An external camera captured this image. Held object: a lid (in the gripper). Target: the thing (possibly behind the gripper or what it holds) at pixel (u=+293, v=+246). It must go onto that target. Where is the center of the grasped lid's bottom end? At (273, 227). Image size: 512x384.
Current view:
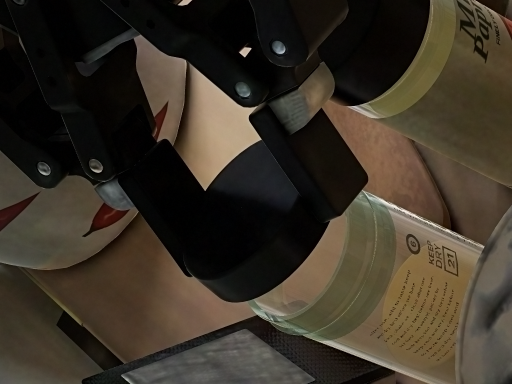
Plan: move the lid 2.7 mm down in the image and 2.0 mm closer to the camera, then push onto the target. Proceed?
Not yet. Swing the lid's back end 14 deg down in the image and 9 deg closer to the camera, pivoting on its leading end. Then make that move, and push it straight on.
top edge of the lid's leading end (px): (323, 156)
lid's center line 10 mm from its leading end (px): (249, 208)
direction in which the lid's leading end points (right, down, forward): [0.68, 0.55, 0.48]
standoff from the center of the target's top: 7.8 mm
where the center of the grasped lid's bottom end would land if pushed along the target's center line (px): (292, 235)
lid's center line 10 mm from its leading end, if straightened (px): (248, 217)
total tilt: 16 deg
